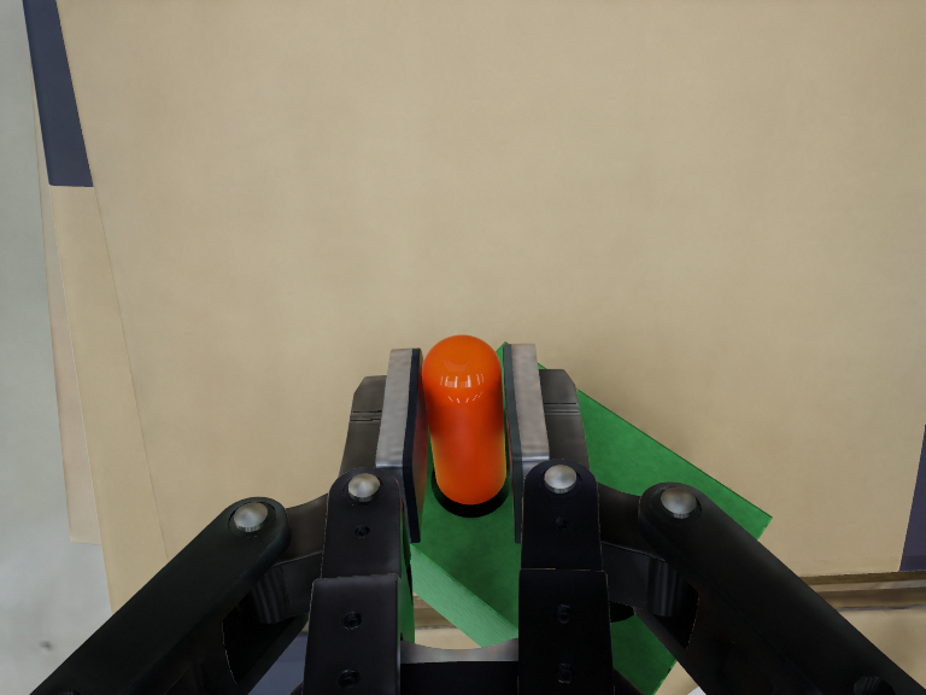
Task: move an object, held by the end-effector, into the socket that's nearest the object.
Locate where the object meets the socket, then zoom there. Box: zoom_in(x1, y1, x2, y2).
zoom_in(360, 340, 630, 610)
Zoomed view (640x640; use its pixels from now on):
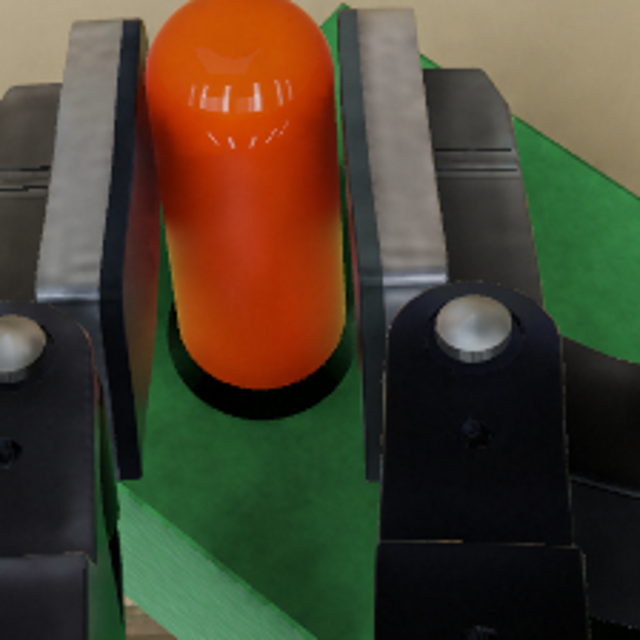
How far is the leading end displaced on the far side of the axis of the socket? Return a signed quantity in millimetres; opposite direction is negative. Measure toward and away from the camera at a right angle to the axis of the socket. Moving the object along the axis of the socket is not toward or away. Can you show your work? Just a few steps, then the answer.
Leading end at (261, 315), socket at (262, 329)
Gap along the axis ≈ 3.2 mm
Pushed straight in, it lands at (262, 328)
Its miss has a component of 0.6 px further from the camera
Scale that way ≈ 9.15 px/mm
Offset = 0.6 / 9.15 = 0.1 mm
Final answer: 0.1
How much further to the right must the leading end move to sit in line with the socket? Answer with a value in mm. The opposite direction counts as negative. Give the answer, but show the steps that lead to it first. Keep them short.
Leading end at (261, 315), socket at (262, 329)
Gap along the axis ≈ 3.2 mm
Pushed straight in, it lands at (262, 328)
Its miss has a component of 0.2 px to the right
Scale that way ≈ 9.91 px/mm
Offset = 0.2 / 9.91 = 0.0 mm
Final answer: 0.0
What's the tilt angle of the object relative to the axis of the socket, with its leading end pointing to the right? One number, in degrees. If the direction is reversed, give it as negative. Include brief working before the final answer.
Leading end at (261, 315)
30 mm back along its center line: (246, 154)
If it were straight, that would be at (254, 174)
The difference has a component of 7.0 px to the left
At about 11.34 px/mm, that's 7.0 / 11.34 = 0.6 mm
Its rear end leans asin(0.6 / 30) = 1° that way, so its leading end points to the right
Final answer: 1
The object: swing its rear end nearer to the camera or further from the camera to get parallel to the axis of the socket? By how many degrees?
4 degrees nearer
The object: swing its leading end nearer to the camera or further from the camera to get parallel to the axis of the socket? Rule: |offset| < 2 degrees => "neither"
Further
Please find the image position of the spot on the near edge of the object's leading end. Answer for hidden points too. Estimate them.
(265, 391)
